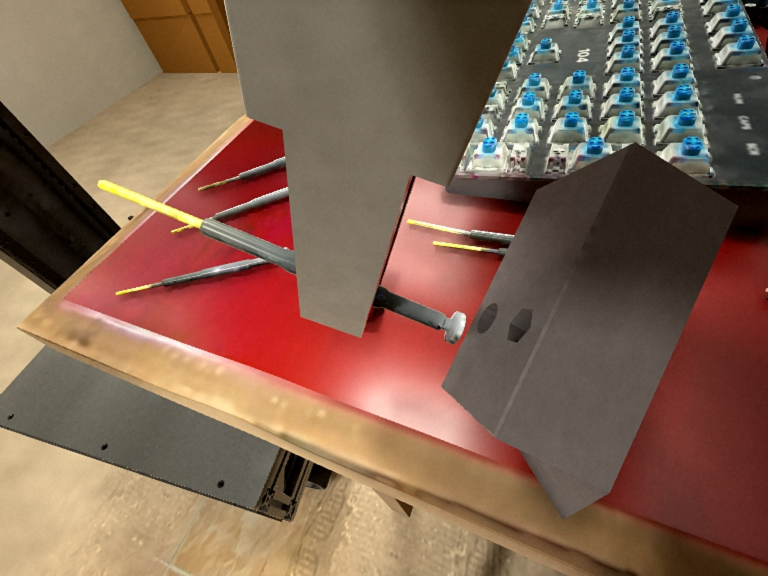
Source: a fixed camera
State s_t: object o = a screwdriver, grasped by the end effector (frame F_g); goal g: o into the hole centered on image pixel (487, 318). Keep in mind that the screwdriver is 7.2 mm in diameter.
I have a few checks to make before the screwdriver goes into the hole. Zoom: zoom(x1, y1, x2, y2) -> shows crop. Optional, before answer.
zoom(360, 250, 530, 420)
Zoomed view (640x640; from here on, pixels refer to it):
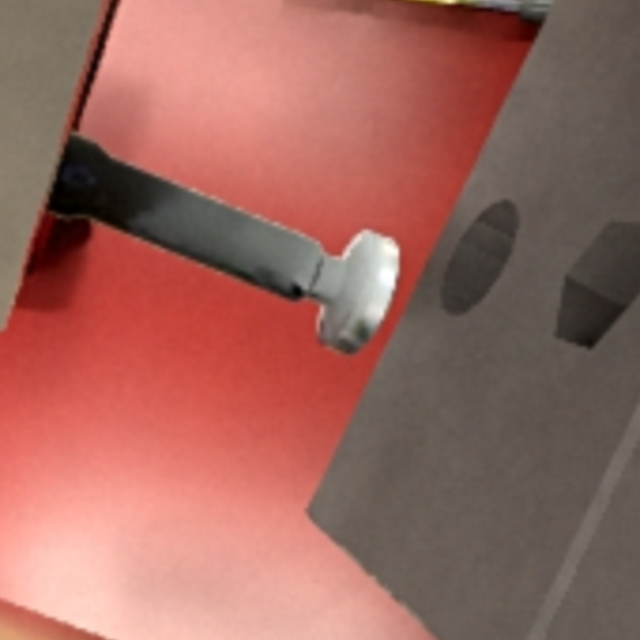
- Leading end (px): (376, 300)
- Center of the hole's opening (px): (478, 257)
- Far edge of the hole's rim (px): (455, 247)
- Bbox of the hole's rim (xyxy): [441, 198, 518, 316]
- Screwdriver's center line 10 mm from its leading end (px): (217, 235)
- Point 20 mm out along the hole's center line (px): (187, 105)
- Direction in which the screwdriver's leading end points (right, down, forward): [0.92, 0.38, 0.07]
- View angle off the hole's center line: 67 degrees
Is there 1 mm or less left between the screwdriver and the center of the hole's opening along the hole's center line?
No
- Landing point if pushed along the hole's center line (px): (456, 341)
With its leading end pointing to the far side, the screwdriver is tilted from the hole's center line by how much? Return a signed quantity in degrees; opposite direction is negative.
-3
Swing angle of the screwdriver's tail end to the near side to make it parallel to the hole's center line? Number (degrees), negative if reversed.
3
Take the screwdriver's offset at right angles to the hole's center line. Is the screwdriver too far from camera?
No
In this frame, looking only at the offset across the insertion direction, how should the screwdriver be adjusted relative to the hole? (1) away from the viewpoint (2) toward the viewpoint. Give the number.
1
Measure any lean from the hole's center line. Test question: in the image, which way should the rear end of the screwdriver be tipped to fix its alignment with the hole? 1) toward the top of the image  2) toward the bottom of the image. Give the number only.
1
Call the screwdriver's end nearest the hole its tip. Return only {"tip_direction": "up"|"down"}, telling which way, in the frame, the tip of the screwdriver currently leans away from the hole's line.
{"tip_direction": "up"}
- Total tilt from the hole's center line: 6 degrees
